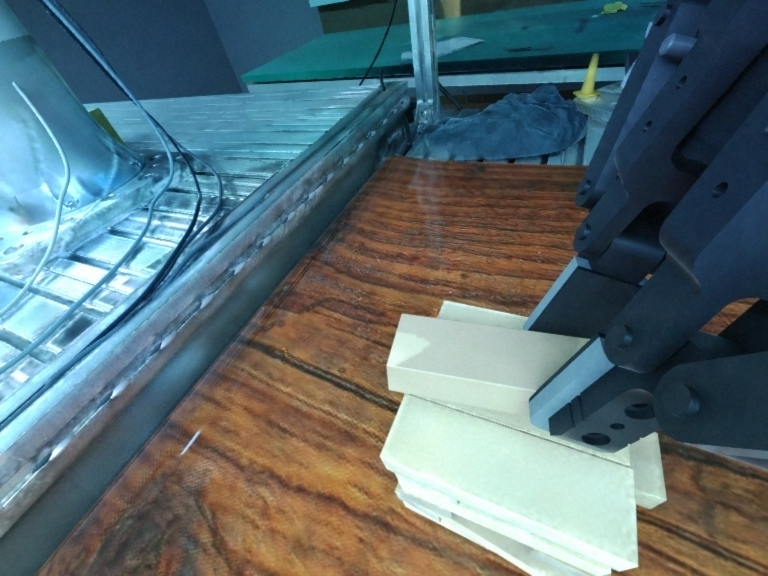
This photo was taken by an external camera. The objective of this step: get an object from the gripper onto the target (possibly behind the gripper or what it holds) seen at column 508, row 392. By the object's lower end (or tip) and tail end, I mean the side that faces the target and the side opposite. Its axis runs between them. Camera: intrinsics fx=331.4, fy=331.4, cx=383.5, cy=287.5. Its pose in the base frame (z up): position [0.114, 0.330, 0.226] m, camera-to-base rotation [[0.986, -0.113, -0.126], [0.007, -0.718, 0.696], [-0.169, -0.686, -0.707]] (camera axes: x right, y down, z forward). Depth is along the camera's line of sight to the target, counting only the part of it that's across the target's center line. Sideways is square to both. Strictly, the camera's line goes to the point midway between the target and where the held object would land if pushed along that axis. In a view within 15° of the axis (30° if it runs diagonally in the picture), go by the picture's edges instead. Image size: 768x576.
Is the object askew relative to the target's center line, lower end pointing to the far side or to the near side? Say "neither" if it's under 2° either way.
Near side

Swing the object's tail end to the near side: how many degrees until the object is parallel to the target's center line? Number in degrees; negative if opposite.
7

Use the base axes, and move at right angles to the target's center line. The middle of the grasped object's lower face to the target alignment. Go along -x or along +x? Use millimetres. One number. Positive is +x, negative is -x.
4.2

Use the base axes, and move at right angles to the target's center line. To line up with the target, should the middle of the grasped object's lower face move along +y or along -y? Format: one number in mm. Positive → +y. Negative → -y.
-1.9

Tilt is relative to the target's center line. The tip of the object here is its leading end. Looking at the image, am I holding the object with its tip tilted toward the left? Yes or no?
Yes

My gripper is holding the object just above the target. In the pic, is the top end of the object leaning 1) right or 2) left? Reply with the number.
1
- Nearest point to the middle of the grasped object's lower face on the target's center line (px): (510, 383)
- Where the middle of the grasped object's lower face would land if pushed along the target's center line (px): (495, 388)

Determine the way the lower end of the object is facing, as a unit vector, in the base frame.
[-0.11, -0.09, -0.99]
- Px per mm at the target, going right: 3.0

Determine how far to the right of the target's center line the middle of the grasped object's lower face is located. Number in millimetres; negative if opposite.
-4.6

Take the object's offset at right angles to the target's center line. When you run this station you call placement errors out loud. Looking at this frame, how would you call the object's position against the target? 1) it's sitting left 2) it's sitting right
1
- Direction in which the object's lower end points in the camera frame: [0.06, 0.76, 0.65]

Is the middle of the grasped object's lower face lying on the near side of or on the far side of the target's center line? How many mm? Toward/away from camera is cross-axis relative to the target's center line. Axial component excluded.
Far side, 0.2 mm

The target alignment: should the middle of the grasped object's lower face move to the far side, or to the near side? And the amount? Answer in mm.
Near side, 0.2 mm
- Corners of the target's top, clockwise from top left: (423, 339), (629, 392), (632, 468), (402, 391)

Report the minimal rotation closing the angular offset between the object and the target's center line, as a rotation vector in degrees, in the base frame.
[5, -6, 0]
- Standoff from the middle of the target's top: 6.4 mm

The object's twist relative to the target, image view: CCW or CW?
CCW

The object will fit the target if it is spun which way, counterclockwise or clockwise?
clockwise
